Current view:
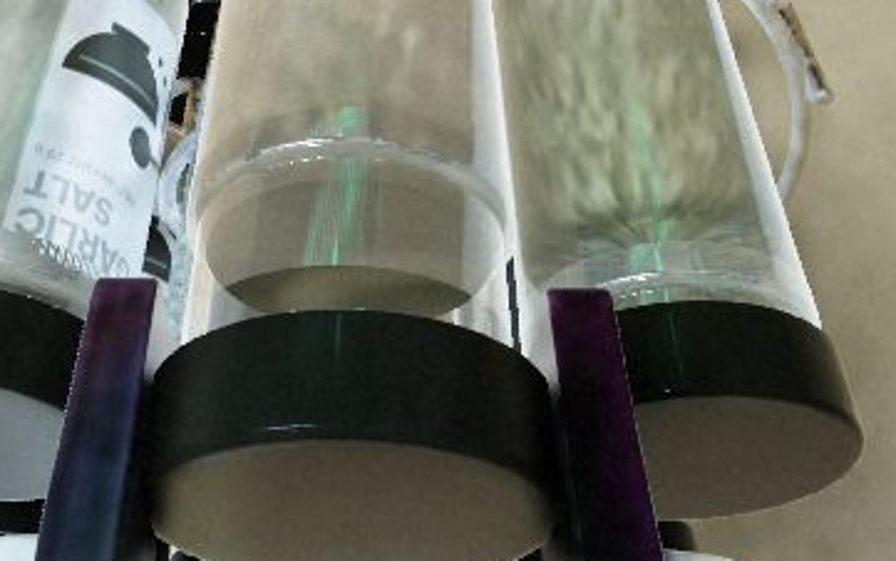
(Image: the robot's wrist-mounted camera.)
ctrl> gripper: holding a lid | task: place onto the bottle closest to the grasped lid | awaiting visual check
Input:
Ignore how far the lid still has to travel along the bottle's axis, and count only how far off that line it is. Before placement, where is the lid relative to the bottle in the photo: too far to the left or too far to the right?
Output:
It's too far to the right.

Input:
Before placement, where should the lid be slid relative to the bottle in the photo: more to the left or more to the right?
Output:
It should be slid more to the left.

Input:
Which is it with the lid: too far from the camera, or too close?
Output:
Too close to the camera, 2.2 mm.
